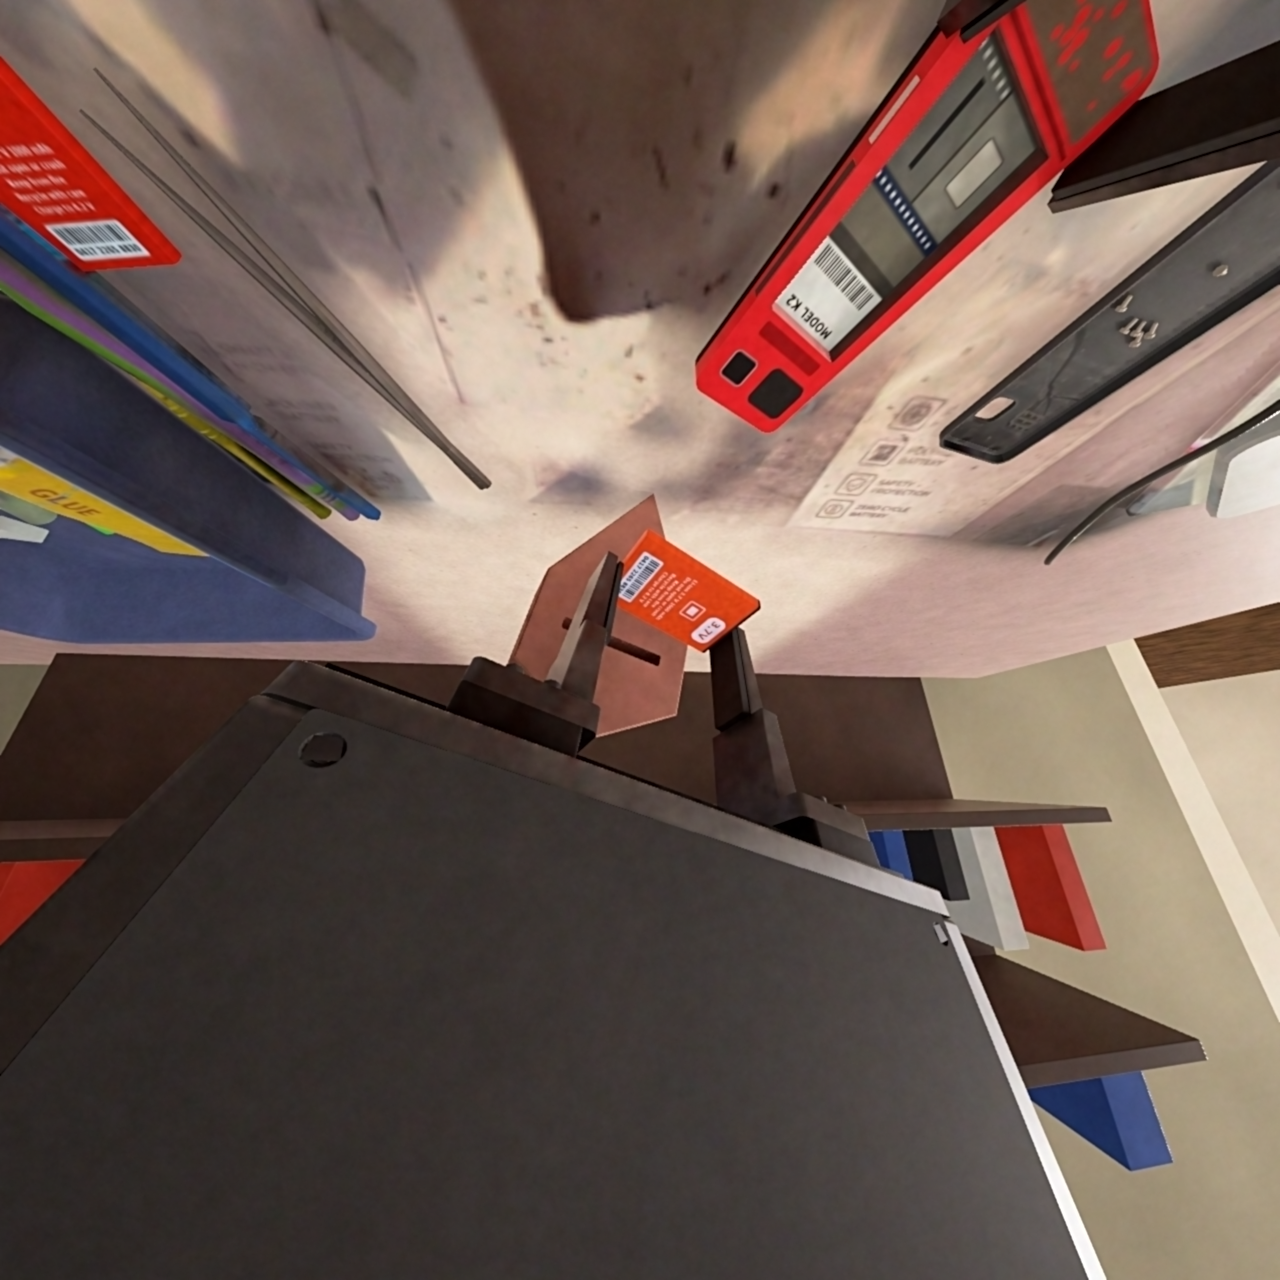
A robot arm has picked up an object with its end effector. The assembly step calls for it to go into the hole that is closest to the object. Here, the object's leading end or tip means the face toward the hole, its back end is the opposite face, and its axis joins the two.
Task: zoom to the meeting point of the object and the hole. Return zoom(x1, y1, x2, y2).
zoom(480, 520, 710, 750)
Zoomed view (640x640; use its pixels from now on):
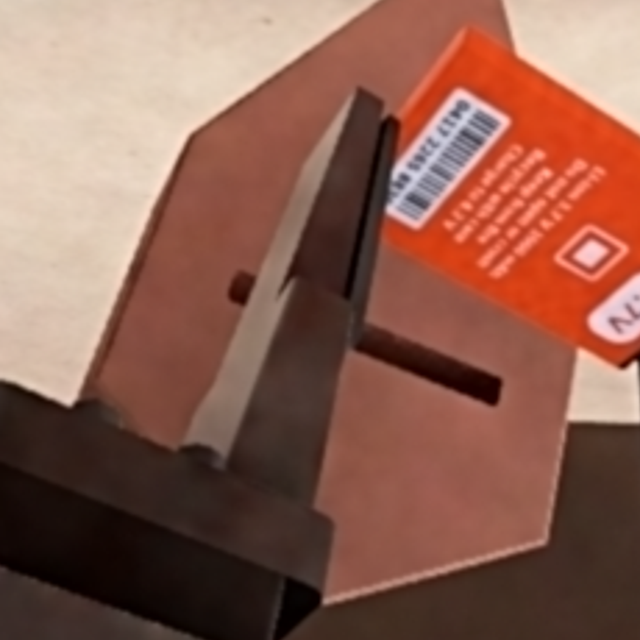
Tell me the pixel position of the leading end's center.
(486, 286)
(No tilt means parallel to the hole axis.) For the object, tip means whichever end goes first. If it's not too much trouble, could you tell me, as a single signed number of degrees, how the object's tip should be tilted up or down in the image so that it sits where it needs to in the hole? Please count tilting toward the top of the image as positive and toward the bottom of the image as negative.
+15°
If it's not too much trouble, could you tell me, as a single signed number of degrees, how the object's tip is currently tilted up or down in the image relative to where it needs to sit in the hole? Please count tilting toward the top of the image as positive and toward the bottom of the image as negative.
-15°
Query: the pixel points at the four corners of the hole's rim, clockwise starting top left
(235, 267), (503, 378), (497, 408), (225, 299)
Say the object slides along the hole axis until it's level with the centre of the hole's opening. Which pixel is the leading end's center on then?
(396, 353)
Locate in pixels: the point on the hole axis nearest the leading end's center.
(459, 271)
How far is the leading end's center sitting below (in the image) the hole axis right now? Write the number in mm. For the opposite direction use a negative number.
1.6
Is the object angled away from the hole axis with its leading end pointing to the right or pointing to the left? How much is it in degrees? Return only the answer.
left, 7 degrees
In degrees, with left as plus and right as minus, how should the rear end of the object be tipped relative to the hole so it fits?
+7°
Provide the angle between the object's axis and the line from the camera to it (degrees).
52 degrees
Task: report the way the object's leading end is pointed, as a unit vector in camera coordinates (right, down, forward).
[-0.53, 0.52, 0.67]
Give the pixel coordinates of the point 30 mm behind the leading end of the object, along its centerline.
(614, 159)
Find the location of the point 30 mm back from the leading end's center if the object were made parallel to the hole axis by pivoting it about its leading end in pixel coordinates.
(600, 202)
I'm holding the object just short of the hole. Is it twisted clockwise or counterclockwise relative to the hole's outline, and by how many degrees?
Clockwise, 4 degrees.
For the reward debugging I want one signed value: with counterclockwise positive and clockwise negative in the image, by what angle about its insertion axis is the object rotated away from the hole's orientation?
-4°
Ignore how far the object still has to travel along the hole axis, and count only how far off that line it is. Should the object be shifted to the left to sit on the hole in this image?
Yes
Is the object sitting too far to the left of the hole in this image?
No
